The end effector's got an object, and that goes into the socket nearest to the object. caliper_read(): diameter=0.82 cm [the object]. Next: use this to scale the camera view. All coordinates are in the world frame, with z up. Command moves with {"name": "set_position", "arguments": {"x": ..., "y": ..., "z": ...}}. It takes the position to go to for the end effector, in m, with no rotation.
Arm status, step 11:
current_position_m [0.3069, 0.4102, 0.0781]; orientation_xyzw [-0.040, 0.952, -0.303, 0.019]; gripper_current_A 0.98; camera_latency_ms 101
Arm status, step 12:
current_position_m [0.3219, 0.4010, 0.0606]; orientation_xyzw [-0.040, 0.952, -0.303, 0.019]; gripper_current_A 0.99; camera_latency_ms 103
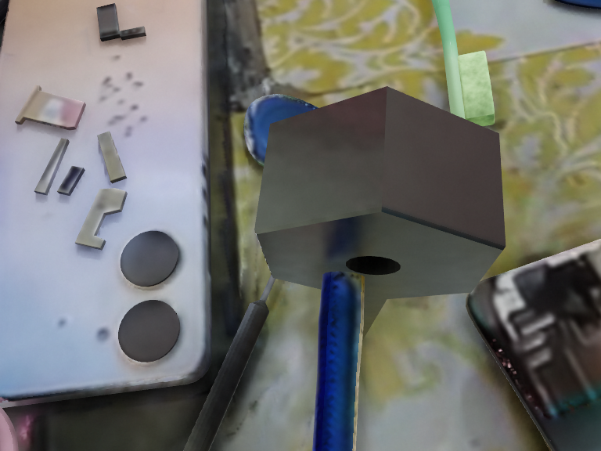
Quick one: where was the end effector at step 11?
[0.3069, 0.4102, 0.0781]

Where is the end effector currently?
[0.3219, 0.4010, 0.0606]

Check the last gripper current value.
0.99 A
